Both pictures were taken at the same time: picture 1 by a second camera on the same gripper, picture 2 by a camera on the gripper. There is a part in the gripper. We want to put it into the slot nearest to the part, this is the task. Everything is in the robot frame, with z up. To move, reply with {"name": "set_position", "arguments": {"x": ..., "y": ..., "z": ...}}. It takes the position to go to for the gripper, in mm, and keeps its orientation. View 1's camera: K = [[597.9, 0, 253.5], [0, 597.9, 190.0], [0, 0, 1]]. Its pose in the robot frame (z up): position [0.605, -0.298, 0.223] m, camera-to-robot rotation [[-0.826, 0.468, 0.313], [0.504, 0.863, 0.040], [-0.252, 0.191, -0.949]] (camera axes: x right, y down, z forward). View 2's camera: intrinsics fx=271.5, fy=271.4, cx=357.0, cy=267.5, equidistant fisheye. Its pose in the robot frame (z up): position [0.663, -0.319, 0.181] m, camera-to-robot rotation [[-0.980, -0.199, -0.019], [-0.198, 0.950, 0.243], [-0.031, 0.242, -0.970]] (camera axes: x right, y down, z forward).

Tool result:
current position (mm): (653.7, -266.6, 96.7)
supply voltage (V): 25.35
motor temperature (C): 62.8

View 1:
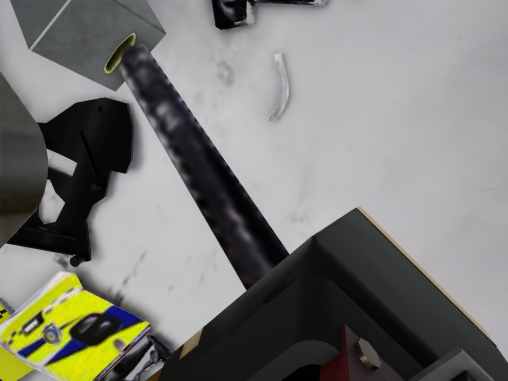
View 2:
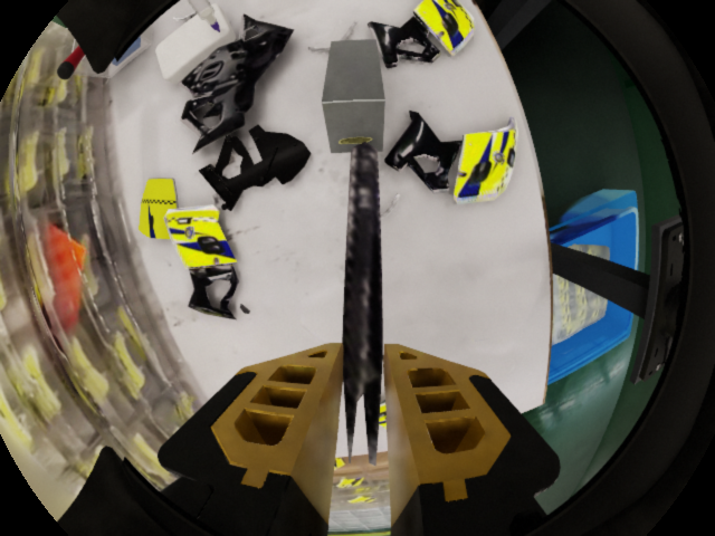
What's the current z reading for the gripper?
96.7 mm
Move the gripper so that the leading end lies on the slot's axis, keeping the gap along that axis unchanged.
{"name": "set_position", "arguments": {"x": 656.7, "y": -264.5, "z": 94.6}}
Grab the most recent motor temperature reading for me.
62.8 C
